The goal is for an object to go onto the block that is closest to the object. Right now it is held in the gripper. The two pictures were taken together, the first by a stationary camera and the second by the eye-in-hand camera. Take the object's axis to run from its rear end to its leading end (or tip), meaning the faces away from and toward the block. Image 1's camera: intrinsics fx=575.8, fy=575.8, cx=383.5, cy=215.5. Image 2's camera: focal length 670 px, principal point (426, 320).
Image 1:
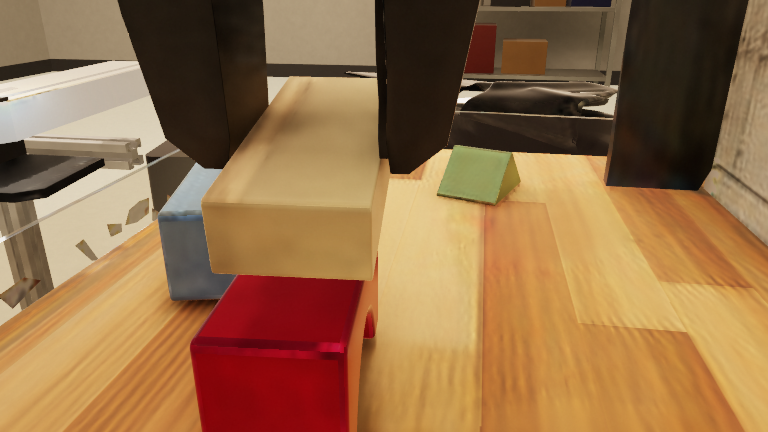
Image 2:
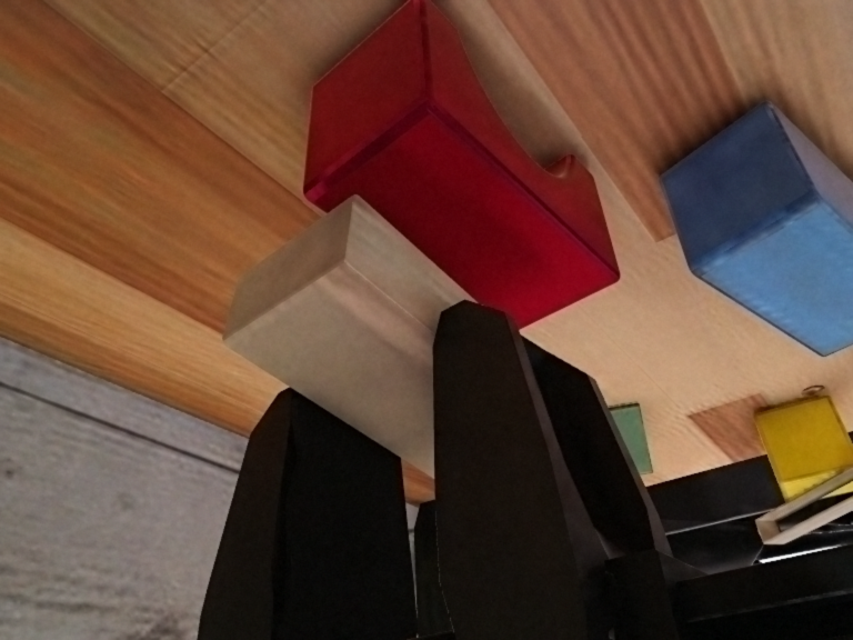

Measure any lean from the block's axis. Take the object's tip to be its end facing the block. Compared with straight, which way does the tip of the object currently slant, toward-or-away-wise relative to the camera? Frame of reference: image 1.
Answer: Away from the camera

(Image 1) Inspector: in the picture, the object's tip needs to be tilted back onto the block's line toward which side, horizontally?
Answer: Left

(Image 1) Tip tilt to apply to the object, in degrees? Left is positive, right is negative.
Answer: +2°

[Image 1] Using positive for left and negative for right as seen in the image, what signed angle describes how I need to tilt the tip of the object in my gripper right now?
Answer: 2°

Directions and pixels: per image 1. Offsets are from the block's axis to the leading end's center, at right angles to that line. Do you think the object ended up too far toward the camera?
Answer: Yes

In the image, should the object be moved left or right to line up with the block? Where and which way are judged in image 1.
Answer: Left

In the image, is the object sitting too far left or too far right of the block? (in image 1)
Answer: Right

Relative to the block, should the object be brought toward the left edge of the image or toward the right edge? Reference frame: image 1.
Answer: It should be brought toward the left edge.
